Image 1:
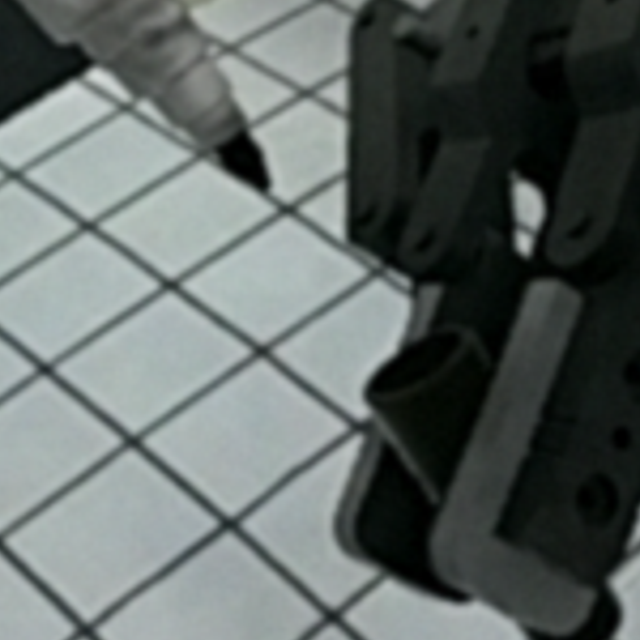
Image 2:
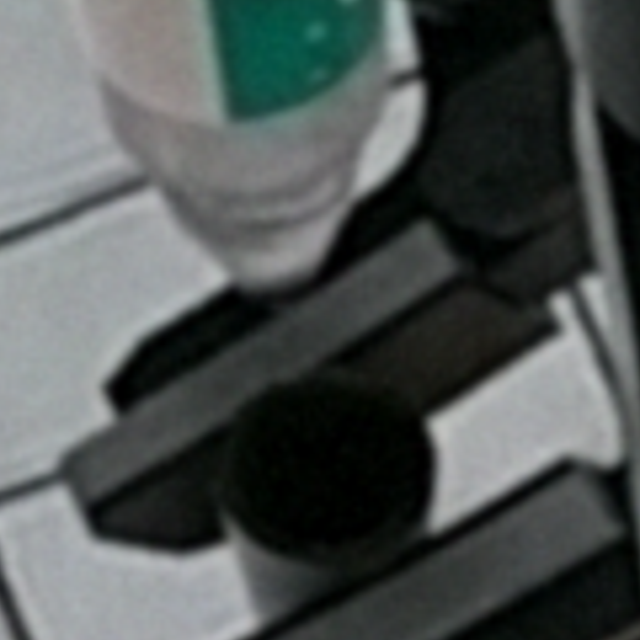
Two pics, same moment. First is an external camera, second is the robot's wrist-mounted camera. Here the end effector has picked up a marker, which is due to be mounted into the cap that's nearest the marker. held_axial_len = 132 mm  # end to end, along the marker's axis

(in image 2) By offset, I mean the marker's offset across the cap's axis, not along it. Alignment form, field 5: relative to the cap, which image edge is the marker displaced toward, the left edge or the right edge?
Left edge
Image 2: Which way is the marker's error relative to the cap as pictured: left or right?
Left
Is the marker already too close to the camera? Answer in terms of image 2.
No
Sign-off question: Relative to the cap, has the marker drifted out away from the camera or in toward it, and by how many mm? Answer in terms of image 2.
Out away from the camera, 2 mm
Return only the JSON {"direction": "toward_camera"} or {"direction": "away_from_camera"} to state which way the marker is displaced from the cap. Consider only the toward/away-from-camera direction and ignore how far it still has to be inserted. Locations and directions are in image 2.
{"direction": "away_from_camera"}
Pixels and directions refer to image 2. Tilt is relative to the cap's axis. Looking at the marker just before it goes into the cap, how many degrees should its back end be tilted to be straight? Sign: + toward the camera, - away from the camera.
+2.0°
